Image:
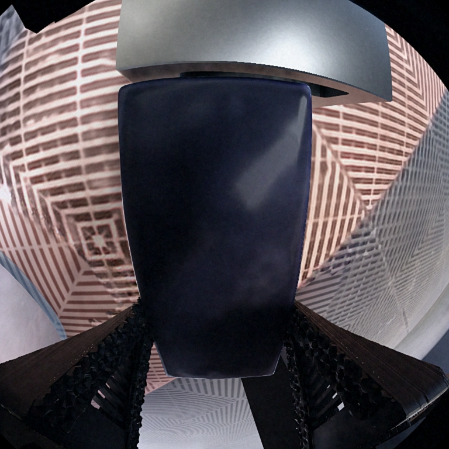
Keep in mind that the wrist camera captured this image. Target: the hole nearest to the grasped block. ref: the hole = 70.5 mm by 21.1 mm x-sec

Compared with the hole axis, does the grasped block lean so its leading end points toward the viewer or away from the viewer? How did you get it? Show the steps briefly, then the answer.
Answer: If it were straight, the grasped block would be seen about 75° from end-on
It's seen about 69° from end-on
Its tail end leans 75 - 69 = 6° toward the viewer, so its leading end points away from the viewer
So: away
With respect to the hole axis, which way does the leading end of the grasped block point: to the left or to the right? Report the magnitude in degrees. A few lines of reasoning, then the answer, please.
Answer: Leading end at [213, 80]
50 mm back along its center line: [215, 219]
If it were straight, that would be at [215, 214]
The difference has a component of 0.9 px to the right
At about 2.66 px/mm, that's 0.9 / 2.66 = 0.3 mm
Its tail end leans asin(0.3 / 50) = 0° that way
So: 0°
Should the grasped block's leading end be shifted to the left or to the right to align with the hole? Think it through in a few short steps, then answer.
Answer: Leading end at [213, 80], hole at [268, 82]
Gap along the axis ≈ 2.8 mm
Pushed straight in, it lands at [213, 72]
Its miss has a component of 54.9 px to the left
Scale that way ≈ 2.7 px/mm
Offset = 54.9 / 2.7 = 20.3 mm
So: right
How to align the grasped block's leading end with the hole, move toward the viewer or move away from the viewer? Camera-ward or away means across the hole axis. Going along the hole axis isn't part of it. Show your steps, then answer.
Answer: Leading end at [213, 80], hole at [268, 82]
Gap along the axis ≈ 2.8 mm
Pushed straight in, it lands at [213, 72]
Its miss has a component of 9.6 px toward the viewer
Scale that way ≈ 0.68 px/mm
Offset = 9.6 / 0.68 = 14.1 mm
So: away
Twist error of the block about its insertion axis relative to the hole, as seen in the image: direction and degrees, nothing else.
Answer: counterclockwise 8°
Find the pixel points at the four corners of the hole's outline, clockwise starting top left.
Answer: [177, 72], [352, 93], [325, 98], [180, 86]
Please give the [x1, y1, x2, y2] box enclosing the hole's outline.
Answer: [177, 72, 352, 98]
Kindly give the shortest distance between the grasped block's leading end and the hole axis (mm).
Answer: 24.7
